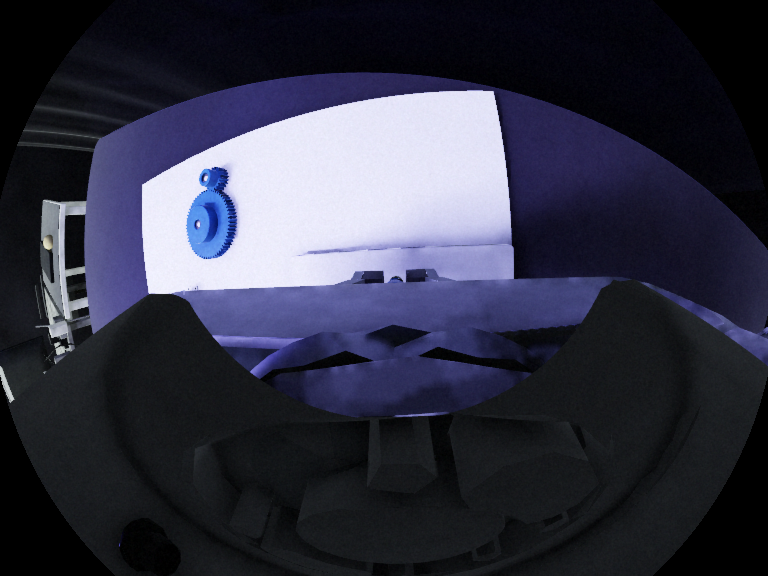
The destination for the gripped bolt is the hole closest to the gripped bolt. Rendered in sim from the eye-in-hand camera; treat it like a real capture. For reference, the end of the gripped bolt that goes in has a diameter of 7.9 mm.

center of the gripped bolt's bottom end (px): (396, 283)
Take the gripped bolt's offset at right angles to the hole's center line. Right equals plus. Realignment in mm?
-1.7 mm
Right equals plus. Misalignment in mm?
1.7 mm
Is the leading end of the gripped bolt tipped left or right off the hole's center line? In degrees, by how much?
Unclear from this view: probably between 74° left and 10° right. A closer look or another angle would help.
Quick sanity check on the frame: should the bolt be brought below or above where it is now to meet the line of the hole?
Below
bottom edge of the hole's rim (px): (396, 290)
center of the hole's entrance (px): (396, 283)
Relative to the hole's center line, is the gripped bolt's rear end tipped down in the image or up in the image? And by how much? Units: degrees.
Hard to tell from this view: probably between 67° up and 16° down. A closer look or another angle would help.
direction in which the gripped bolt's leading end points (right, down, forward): [0.06, -0.21, 0.98]
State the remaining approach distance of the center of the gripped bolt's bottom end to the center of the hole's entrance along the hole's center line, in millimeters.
Unclear when looking along the axis: roughly 9 to 27 mm. A side view would help.
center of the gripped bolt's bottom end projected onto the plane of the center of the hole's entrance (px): (398, 280)
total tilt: 8°
